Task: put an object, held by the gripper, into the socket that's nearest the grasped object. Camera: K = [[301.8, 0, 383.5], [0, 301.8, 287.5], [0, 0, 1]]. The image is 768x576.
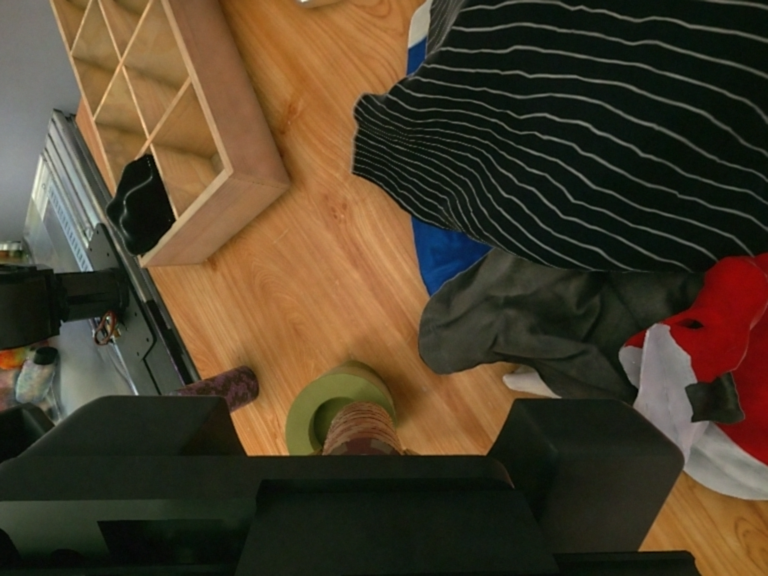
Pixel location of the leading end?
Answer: (362, 434)

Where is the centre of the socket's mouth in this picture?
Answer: (340, 430)

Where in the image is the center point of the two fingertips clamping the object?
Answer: (361, 457)

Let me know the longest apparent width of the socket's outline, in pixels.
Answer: 69 px

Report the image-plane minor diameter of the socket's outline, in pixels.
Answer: 64 px

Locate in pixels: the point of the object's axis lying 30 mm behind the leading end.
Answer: (362, 454)

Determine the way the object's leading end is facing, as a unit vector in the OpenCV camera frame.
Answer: [-0.08, 0.15, 0.99]

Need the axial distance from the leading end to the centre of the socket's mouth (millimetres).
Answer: 9 mm

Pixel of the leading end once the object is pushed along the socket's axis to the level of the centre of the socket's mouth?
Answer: (363, 429)

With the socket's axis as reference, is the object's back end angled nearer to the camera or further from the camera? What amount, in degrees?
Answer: nearer, 2°

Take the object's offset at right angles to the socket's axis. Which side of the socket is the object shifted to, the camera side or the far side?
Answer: The camera side, 5 mm.

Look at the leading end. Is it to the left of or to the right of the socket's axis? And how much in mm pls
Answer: right, 13 mm

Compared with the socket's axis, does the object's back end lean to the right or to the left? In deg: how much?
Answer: right, 4°

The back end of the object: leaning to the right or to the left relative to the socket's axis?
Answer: right

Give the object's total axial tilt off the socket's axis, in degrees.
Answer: 5°

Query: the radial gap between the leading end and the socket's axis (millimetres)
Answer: 14 mm
